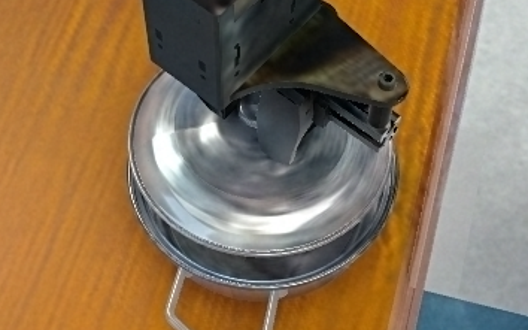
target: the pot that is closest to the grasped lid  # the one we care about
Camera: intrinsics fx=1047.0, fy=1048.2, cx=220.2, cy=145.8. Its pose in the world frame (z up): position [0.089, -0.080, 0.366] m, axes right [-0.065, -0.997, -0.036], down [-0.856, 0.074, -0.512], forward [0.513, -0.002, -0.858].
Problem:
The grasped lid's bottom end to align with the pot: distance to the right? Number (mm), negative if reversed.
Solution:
-0.1

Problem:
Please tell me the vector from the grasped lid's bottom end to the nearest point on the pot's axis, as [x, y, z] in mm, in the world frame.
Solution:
[-4.1, 0.4, 0.0]

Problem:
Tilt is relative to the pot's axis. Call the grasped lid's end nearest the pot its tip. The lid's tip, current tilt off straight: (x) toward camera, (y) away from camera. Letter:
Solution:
x

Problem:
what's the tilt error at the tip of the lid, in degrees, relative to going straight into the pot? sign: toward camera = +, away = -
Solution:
+2°

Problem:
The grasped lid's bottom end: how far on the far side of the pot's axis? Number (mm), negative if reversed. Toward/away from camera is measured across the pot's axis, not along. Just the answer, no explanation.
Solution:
4.1

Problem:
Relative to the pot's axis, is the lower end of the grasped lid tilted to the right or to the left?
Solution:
left

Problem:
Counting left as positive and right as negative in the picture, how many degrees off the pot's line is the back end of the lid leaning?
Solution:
-2°

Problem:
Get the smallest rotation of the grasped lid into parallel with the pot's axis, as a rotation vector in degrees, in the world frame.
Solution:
[-2, -2, 0]
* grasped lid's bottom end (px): (262, 141)
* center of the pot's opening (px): (262, 163)
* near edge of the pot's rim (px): (262, 285)
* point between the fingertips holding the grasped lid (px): (263, 115)
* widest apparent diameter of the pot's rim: 262 px
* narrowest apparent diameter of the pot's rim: 228 px
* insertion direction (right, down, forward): [0.04, 0.51, 0.86]
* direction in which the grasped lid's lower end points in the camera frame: [0.01, 0.54, 0.84]
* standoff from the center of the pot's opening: 8.6 mm
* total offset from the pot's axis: 4.1 mm
